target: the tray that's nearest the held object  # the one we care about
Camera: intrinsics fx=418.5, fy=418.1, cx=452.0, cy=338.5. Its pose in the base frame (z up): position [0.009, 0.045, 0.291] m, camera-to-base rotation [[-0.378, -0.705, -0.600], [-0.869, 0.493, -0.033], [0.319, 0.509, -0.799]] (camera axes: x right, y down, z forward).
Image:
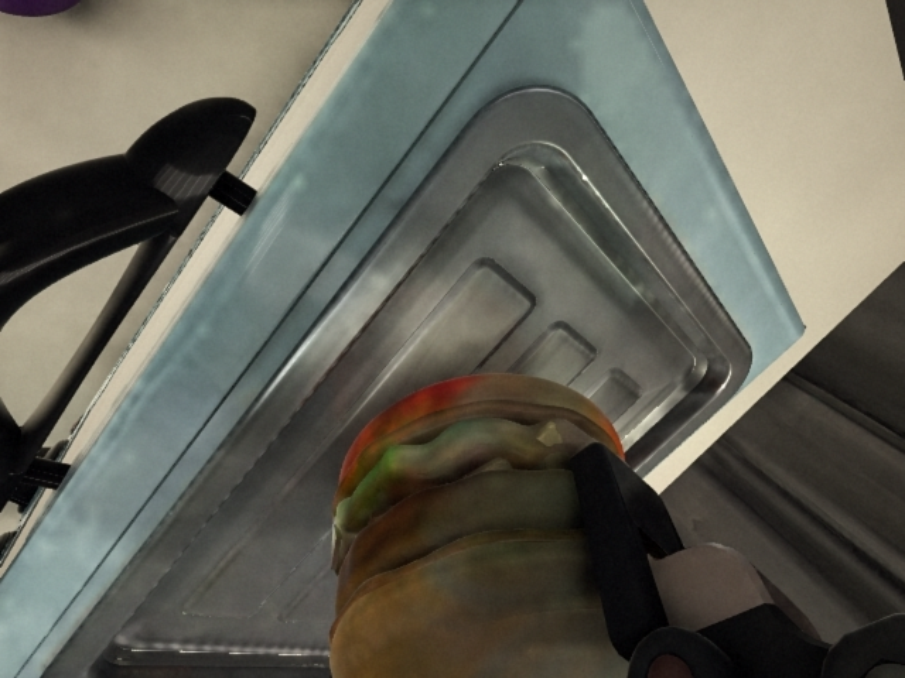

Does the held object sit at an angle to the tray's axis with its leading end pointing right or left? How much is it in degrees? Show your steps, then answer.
Leading end at [479, 469]
30 mm back along its center line: [500, 577]
If it were straight, that would be at [527, 567]
The difference has a component of 28.3 px left
At about 4.33 px/mm, that's 28.3 / 4.33 = 6.5 mm
Its tail end leans asin(6.5 / 30) = 13° that way, so its leading end points right
Answer: right, 13 degrees

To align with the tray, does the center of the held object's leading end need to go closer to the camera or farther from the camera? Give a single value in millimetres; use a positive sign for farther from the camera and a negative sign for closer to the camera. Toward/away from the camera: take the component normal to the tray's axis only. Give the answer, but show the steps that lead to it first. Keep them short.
Leading end at [479, 469], tray at [435, 519]
Gap along the axis ≈ 9.9 mm
Pushed straight in, it lands at [467, 445]
Its miss has a component of 54.3 px closer to the camera
Scale that way ≈ 1.9 px/mm
Offset = 54.3 / 1.9 = 28.6 mm
Answer: 28.6

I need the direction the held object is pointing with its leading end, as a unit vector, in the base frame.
[-0.04, -0.21, -0.98]

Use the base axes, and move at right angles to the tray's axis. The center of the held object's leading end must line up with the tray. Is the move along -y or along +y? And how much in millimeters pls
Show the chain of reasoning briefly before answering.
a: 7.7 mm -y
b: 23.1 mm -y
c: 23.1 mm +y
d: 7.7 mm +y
Move right ≈ -18.4 mm, along [-0.17, -0.99, 0.00]
Move farther from the camera ≈ 28.6 mm, along [-0.99, 0.17, 0.00]
y: -18.4 × -0.99 + 28.6 × 0.17 = 23.1 mm
Answer: c

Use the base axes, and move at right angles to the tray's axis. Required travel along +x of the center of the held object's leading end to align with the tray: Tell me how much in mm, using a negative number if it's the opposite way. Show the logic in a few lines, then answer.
Move right ≈ -18.4 mm, along [-0.17, -0.99, 0.00]
Move farther from the camera ≈ 28.6 mm, along [-0.99, 0.17, 0.00]
x: -18.4 × -0.17 + 28.6 × -0.99 = -25.2 mm
Answer: -25.2

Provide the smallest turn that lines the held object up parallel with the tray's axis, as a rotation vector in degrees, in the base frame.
[12, -2, 0]
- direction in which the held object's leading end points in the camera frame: [-0.11, -0.57, 0.81]
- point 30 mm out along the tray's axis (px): [465, 609]
